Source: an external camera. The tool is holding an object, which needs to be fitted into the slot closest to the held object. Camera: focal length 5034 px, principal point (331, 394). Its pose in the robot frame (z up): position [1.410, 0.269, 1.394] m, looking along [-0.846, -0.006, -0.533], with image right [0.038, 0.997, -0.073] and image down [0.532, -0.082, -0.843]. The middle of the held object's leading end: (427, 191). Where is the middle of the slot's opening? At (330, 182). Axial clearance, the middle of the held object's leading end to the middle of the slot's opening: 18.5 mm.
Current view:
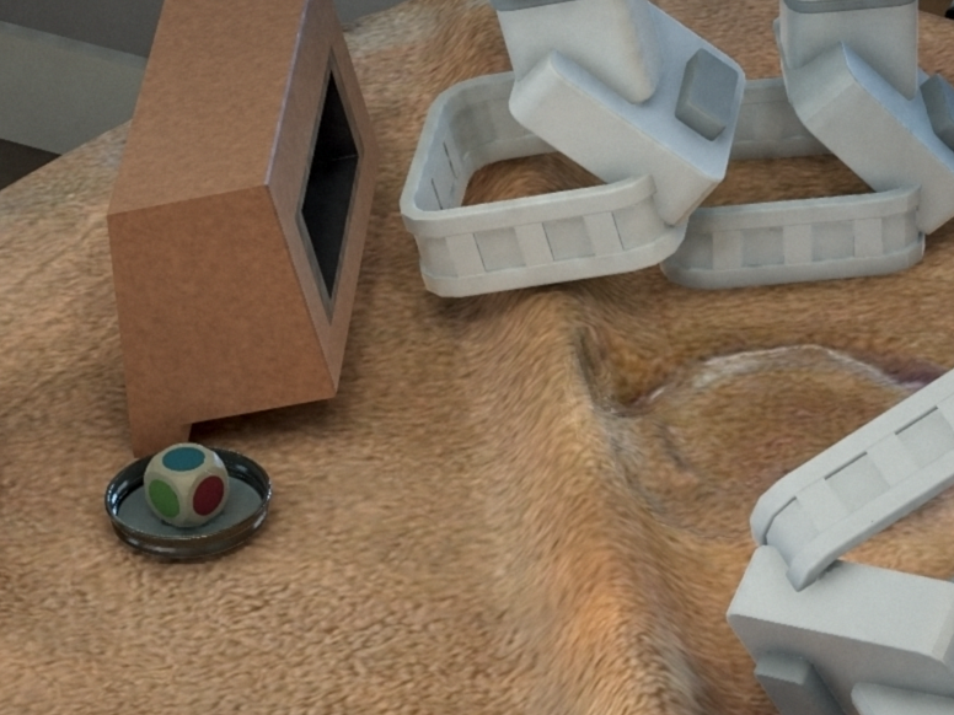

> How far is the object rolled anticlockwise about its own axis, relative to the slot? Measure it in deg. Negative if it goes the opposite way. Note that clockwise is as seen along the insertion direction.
1

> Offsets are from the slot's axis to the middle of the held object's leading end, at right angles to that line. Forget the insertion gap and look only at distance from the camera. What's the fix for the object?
Move it toward the camera.

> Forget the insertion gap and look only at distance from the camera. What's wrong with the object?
Too far from the camera.

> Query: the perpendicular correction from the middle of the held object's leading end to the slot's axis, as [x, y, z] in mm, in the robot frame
[28.2, -9.0, 23.9]

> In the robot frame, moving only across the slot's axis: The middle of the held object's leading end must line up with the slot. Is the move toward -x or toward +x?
+x

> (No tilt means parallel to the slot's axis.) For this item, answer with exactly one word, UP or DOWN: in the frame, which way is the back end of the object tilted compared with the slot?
DOWN

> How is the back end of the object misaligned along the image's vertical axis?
Tilted down

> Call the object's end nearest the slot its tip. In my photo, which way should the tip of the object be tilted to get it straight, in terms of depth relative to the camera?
Toward the camera

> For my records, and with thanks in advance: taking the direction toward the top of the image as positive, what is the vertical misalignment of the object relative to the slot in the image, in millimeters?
-7.5 mm

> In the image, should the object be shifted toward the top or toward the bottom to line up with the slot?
Toward the top

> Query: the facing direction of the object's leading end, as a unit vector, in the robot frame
[-0.23, -0.95, -0.21]
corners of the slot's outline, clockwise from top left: (331, 68), (358, 155), (330, 301), (301, 211)
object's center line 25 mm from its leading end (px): (510, 178)
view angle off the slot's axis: 77°
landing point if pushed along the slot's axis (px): (364, 203)
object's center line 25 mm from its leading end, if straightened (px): (512, 175)
